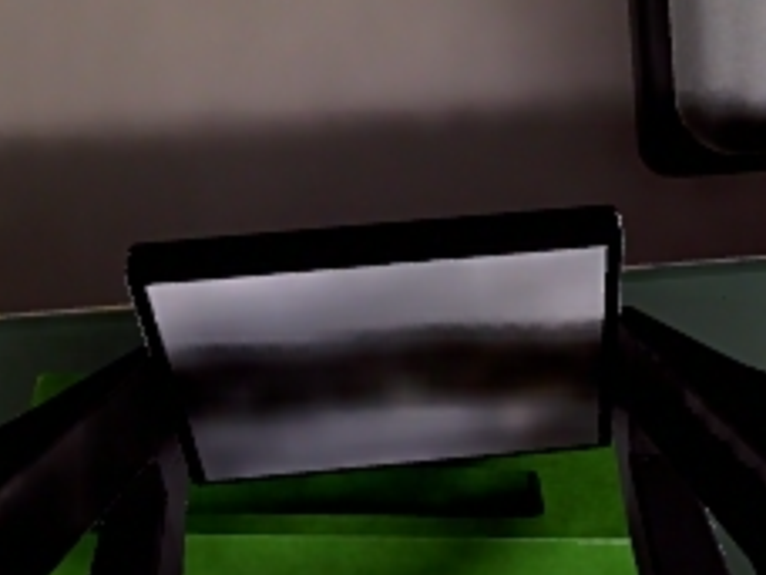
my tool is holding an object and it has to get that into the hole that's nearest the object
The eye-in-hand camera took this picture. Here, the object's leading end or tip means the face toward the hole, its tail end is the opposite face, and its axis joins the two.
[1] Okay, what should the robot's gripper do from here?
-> Swing the object's tail end 9 deg to the right and 7 deg away from the viewer, pivoting on its leading end. Move the object 9.2 mm to the left and 2.1 mm toward the viewer. Then guide it straight in.
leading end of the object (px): (404, 452)
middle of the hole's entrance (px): (325, 489)
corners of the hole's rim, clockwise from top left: (101, 460), (537, 469), (546, 518), (91, 511)
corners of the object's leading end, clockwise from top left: (194, 455), (606, 417), (614, 450), (191, 490)
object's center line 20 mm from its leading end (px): (388, 333)
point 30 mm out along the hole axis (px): (333, 287)
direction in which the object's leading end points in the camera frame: [0.02, 0.67, 0.74]
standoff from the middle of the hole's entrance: 5.0 mm
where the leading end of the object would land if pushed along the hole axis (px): (401, 482)
